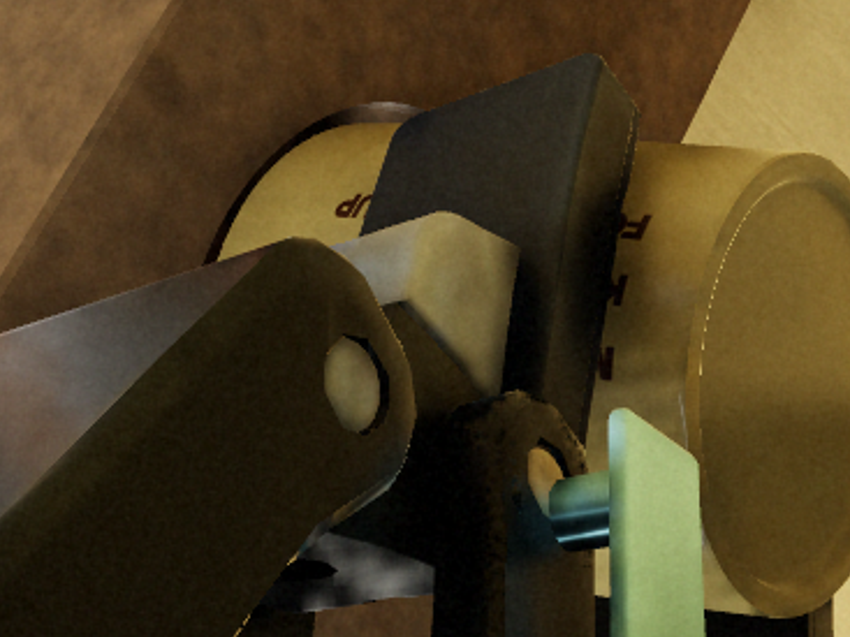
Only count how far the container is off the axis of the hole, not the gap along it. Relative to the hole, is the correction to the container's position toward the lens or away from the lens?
Away from the lens

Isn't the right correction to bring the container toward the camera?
No

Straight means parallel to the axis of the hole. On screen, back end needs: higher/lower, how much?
Lower, 10°

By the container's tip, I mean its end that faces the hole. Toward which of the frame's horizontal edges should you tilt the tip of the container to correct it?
Toward the top edge

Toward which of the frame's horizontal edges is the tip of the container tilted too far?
Toward the bottom edge
